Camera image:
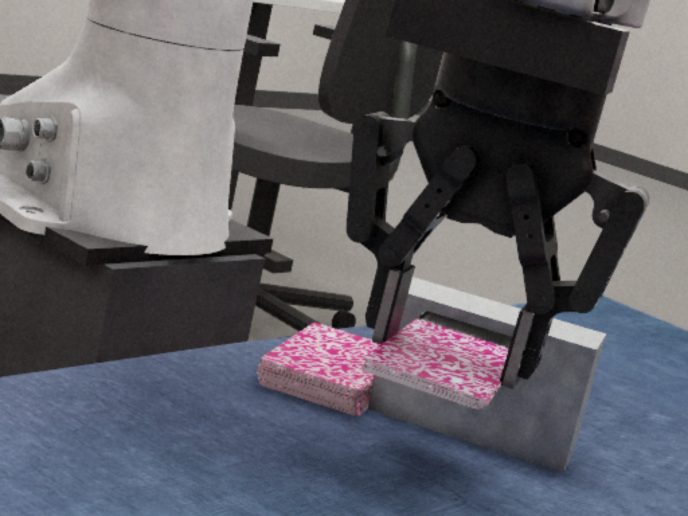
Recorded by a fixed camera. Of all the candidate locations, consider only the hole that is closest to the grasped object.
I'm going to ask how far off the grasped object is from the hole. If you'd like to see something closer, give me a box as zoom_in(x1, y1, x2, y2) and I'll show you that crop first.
zoom_in(390, 270, 580, 460)
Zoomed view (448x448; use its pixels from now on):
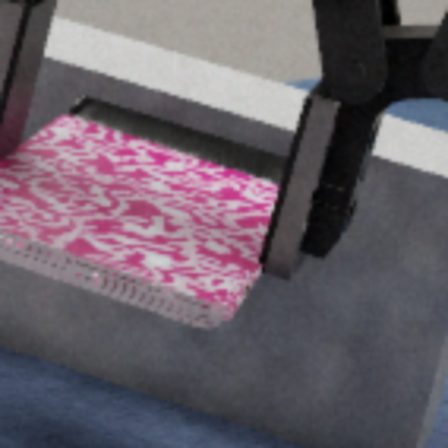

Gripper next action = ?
It's lined up and straight, so slide it straight in.
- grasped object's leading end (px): (183, 163)
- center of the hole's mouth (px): (202, 144)
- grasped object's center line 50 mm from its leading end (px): (126, 221)
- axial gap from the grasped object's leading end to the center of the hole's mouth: 19.7 mm
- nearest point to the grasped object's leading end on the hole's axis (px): (181, 165)
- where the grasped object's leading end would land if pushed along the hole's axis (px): (204, 142)
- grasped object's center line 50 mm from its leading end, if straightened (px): (124, 222)
